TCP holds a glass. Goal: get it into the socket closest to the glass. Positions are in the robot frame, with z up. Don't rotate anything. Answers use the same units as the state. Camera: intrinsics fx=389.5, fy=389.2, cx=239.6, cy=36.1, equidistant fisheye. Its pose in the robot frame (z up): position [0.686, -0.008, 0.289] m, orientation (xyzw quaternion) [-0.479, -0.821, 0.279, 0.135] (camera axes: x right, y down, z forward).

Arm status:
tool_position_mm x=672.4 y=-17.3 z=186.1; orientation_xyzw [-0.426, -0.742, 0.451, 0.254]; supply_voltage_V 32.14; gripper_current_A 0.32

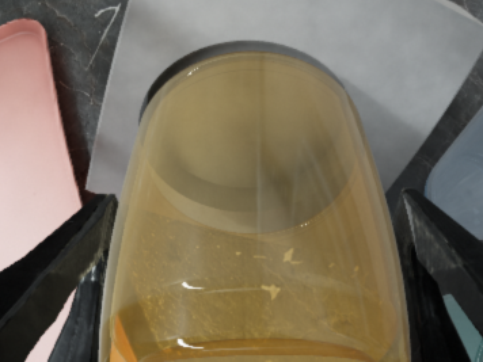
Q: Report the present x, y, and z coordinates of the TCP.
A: x=672.4 y=-17.3 z=186.1

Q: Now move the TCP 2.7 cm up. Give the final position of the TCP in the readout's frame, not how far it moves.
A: x=672.4 y=-17.3 z=213.1
